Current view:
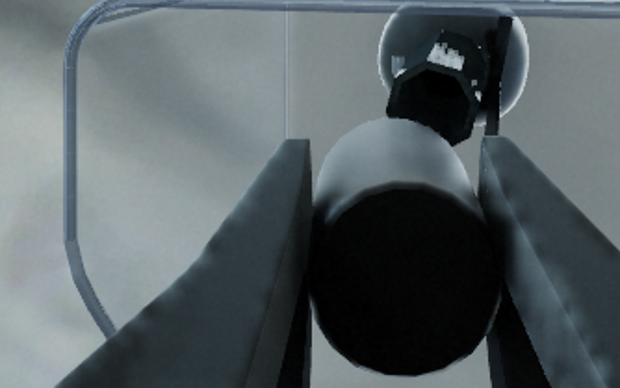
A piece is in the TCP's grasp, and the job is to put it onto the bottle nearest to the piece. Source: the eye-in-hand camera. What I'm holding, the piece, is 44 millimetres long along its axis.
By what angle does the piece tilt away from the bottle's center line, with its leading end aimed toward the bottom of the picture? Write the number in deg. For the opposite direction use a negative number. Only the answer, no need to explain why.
5.4
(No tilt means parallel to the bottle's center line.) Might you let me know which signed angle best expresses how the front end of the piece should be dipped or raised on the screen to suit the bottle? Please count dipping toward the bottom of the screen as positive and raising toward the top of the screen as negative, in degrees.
-5.4°
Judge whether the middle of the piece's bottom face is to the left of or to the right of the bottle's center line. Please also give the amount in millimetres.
left, 2.7 mm
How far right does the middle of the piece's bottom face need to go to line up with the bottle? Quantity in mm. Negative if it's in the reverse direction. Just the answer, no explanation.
2.7
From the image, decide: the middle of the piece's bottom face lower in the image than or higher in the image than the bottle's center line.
lower
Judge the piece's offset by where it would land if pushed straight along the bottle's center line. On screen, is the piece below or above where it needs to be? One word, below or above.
below
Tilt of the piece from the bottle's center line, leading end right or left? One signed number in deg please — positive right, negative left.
-8.9
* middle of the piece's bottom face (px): (391, 192)
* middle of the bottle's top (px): (432, 107)
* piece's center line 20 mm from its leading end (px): (396, 224)
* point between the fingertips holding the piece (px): (394, 178)
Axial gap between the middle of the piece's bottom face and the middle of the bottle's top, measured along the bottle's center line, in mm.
Hard to tell from nearly end-on: roughly 25 to 43 mm. A side view would settle it.
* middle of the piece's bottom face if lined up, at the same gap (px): (411, 153)
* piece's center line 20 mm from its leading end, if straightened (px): (370, 240)
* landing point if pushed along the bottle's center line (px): (416, 138)
